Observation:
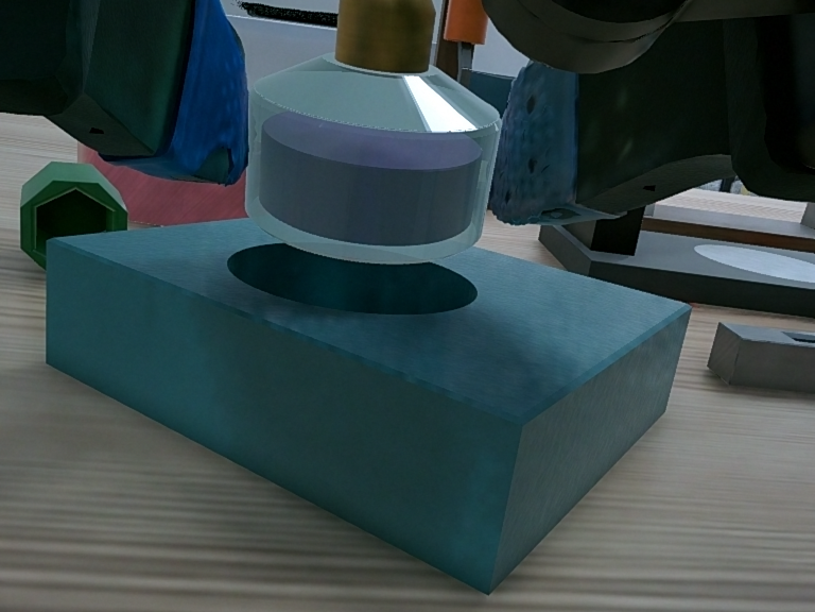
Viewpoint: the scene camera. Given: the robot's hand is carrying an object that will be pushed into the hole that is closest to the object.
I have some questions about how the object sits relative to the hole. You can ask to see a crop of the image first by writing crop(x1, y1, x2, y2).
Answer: crop(40, 0, 500, 460)
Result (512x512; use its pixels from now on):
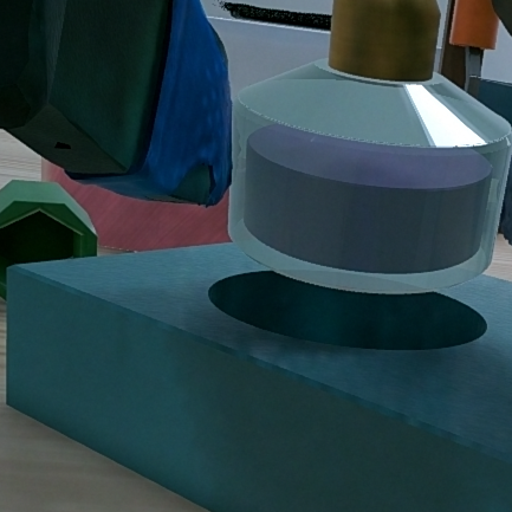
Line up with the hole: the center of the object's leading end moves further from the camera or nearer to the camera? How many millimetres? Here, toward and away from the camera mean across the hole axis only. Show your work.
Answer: Leading end at (361, 241), hole at (349, 304)
Gap along the axis ≈ 9.6 mm
Pushed straight in, it lands at (354, 296)
Its miss has a component of 8.3 px further from the camera
Scale that way ≈ 1.51 px/mm
Offset = 8.3 / 1.51 = 5.5 mm
So: nearer, 5.5 mm
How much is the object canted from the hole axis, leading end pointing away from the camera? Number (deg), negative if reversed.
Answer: 10
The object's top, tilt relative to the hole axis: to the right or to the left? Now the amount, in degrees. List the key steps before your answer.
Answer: Leading end at (361, 241)
30 mm back along its center line: (382, 55)
If it were straight, that would be at (385, 53)
The difference has a component of 3.1 px to the left
At about 6.52 px/mm, that's 3.1 / 6.52 = 0.5 mm
Its top leans asin(0.5 / 30) = 1° that way, so its leading end points to the right
So: left, 1°
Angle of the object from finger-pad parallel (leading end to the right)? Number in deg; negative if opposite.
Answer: 0
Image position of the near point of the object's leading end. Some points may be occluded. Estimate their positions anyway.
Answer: (355, 294)
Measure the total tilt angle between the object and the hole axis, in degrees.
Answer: 10°
